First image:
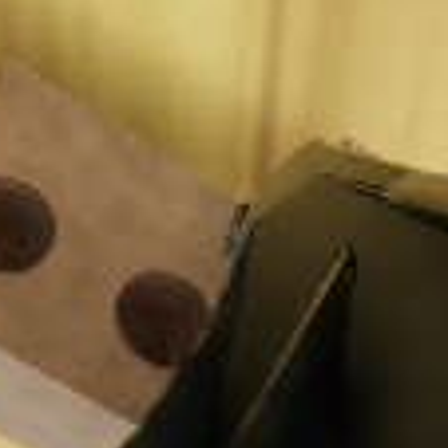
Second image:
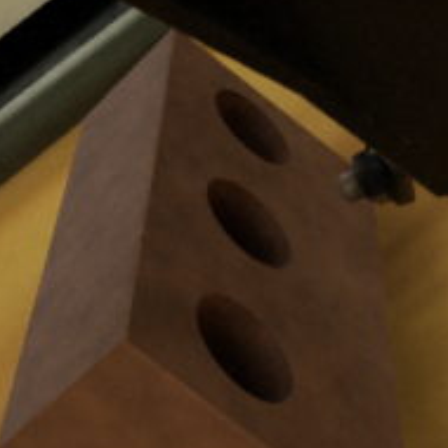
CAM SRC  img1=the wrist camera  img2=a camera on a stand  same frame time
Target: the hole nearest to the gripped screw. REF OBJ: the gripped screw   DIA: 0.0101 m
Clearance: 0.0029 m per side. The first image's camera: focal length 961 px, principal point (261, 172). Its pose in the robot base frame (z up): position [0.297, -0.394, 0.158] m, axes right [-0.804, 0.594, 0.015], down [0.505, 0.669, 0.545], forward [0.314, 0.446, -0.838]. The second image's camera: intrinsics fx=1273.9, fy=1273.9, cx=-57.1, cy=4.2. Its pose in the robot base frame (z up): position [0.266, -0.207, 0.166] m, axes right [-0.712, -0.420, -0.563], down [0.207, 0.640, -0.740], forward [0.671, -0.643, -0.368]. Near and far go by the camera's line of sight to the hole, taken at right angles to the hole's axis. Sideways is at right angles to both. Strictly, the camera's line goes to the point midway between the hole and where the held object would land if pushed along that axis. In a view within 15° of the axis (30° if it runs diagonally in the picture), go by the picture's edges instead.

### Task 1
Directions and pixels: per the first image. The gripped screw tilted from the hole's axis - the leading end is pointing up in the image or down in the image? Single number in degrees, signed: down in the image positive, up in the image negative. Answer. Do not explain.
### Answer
0

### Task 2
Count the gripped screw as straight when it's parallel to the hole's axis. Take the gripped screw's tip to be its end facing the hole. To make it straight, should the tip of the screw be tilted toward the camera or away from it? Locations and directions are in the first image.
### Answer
The tip should be tilted 15° away from the camera.

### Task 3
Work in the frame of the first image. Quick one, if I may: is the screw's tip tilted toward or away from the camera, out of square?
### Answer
Toward

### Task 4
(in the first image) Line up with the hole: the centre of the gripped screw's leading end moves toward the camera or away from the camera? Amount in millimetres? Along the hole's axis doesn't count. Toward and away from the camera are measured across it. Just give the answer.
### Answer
5.1 mm toward
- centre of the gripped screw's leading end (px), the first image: (231, 262)
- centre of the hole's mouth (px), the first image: (165, 317)
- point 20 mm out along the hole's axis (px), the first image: (225, 261)
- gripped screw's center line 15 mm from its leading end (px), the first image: (297, 201)
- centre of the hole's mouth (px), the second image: (249, 222)
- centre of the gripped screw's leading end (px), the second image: (344, 190)
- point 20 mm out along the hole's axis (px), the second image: (348, 135)
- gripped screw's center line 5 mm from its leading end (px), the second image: (376, 175)
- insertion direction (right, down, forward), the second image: [-0.57, 0.68, 0.47]
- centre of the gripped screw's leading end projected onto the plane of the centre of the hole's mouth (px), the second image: (273, 250)
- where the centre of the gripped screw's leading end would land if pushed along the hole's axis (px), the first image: (188, 301)

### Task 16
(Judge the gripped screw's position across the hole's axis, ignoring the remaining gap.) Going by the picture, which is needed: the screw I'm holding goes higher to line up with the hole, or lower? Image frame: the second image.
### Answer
higher

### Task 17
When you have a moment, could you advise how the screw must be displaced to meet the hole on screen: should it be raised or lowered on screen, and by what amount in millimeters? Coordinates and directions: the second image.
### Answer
Raised, 5.1 mm
